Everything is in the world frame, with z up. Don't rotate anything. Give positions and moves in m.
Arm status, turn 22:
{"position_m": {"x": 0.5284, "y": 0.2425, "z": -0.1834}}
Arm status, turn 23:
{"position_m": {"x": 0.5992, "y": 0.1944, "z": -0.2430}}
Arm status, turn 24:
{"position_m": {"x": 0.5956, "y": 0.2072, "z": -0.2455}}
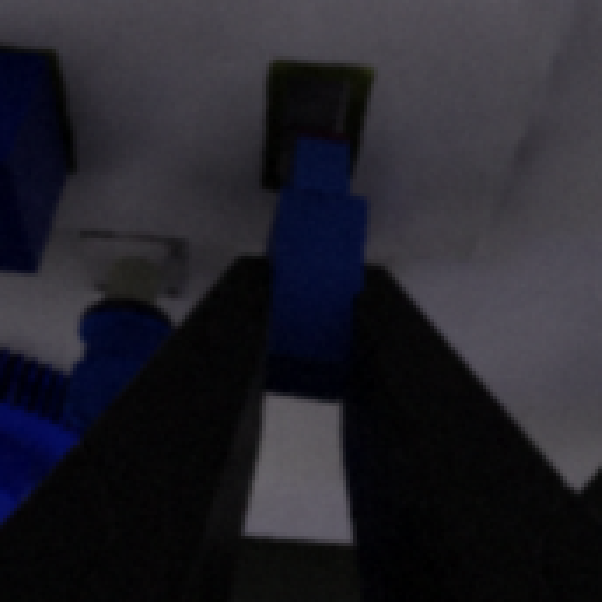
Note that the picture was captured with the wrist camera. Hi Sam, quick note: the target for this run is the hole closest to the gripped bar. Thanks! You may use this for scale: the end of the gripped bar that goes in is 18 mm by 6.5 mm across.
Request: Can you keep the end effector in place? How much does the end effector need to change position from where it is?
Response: {"x": 0.0000, "y": 0.0000, "z": 0.0000}
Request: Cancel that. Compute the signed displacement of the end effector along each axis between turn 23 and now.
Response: {"x": -0.0036, "y": 0.0128, "z": -0.0025}
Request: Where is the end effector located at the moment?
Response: {"x": 0.5956, "y": 0.2072, "z": -0.2455}
